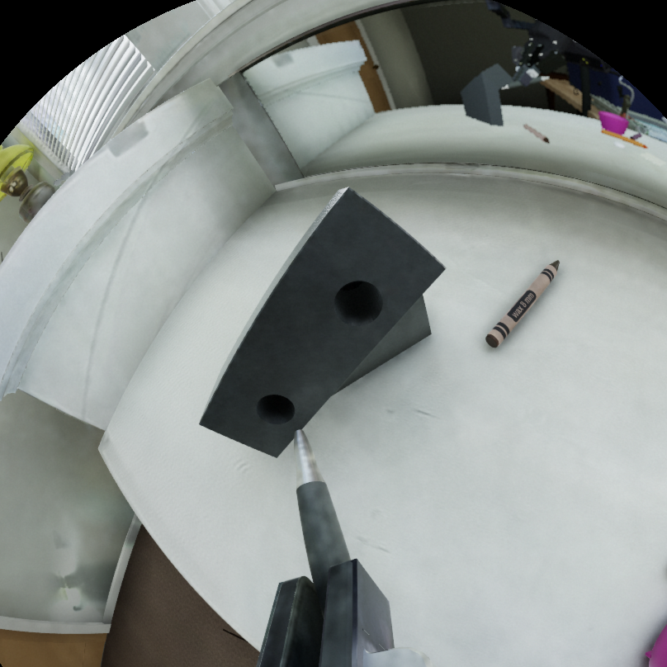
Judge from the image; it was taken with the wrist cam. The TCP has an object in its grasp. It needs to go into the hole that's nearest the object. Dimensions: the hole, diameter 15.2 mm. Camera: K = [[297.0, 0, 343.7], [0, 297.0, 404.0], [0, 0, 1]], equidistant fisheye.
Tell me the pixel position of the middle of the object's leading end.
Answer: (299, 432)

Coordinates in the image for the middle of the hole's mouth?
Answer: (275, 410)

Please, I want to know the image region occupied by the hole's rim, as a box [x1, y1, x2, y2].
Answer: [256, 394, 294, 424]

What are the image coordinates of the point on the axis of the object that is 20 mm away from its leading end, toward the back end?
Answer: (309, 479)

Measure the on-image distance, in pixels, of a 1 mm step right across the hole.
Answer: 2.6

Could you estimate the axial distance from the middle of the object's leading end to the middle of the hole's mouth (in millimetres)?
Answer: 10

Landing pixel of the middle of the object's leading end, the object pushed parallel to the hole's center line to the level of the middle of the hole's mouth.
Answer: (299, 414)

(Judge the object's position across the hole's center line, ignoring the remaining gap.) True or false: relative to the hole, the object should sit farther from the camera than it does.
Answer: False

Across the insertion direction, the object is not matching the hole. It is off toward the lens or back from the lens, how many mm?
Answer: Back from the lens, 1 mm.

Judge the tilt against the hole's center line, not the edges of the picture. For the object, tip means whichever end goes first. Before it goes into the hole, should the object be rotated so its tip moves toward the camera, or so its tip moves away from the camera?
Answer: It should be rotated so its tip moves away from the camera.

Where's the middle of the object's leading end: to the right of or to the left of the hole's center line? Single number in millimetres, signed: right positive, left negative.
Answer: 10

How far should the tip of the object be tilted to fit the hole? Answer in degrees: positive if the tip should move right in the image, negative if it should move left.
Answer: +11°

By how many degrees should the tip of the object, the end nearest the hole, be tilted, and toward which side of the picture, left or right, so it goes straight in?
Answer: 11° to the right
